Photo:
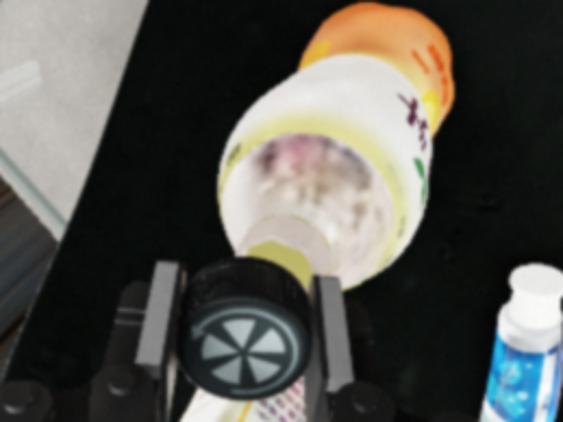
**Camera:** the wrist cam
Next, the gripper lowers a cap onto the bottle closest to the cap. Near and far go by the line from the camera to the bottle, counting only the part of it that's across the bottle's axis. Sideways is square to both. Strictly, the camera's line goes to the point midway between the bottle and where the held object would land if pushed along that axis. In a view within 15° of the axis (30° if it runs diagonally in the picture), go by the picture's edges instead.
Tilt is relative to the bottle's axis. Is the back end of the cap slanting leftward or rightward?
It slants rightward.

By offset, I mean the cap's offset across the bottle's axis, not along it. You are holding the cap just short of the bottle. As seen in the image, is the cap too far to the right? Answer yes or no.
No

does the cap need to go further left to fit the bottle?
no
